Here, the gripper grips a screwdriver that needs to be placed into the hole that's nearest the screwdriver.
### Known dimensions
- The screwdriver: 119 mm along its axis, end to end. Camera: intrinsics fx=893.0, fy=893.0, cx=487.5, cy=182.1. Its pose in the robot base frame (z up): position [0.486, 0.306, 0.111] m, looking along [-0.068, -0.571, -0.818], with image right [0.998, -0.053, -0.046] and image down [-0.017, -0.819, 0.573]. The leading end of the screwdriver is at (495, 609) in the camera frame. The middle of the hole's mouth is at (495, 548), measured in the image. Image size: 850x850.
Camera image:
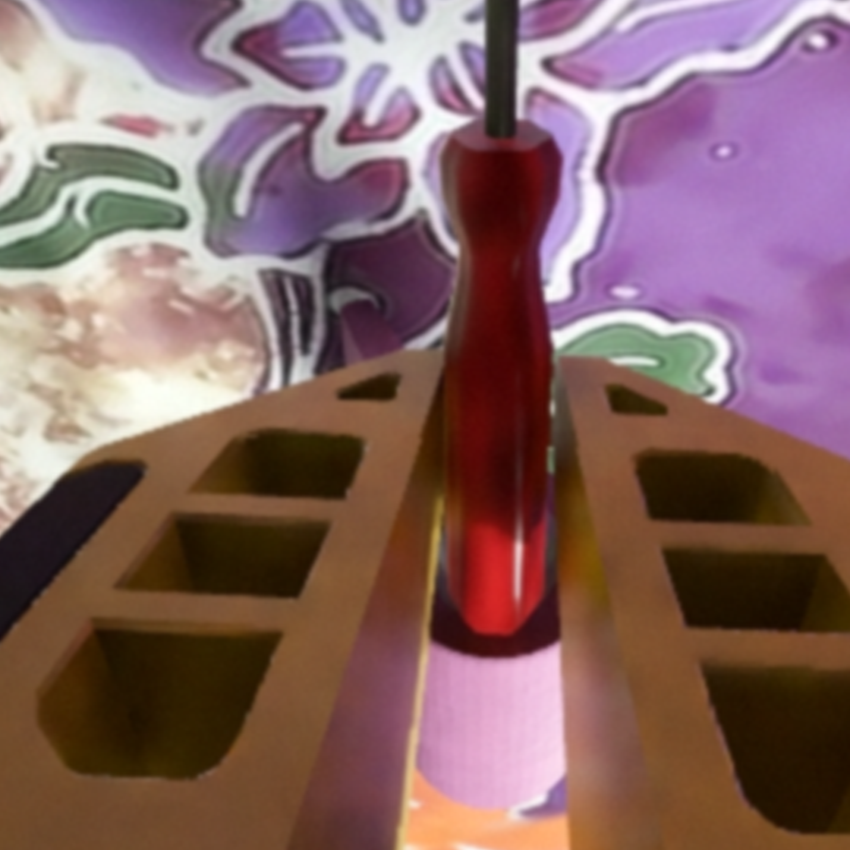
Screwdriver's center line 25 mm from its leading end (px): (497, 433)
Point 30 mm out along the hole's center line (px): (498, 382)
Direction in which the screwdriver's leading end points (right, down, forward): [-0.01, 0.92, 0.39]
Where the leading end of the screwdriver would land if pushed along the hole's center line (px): (494, 622)
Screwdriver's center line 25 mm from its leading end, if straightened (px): (498, 471)
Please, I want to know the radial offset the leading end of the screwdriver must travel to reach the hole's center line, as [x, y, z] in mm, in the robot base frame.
[-0.3, 0.0, -9.5]
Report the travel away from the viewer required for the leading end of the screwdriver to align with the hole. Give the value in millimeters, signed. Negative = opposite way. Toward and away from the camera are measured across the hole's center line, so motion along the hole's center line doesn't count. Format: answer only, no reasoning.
9.5
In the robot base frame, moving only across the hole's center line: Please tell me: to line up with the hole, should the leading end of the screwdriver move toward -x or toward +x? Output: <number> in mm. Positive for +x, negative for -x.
-0.3
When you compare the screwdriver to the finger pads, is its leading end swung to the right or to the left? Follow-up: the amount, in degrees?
1 degree right
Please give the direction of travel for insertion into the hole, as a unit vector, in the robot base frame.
[-0.06, -1.00, 0.00]
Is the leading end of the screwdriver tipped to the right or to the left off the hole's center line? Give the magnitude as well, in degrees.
0 degrees
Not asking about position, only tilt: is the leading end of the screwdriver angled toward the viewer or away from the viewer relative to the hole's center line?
Toward
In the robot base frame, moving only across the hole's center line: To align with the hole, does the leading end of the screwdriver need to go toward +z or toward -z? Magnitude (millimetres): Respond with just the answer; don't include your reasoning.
9.5 mm -z
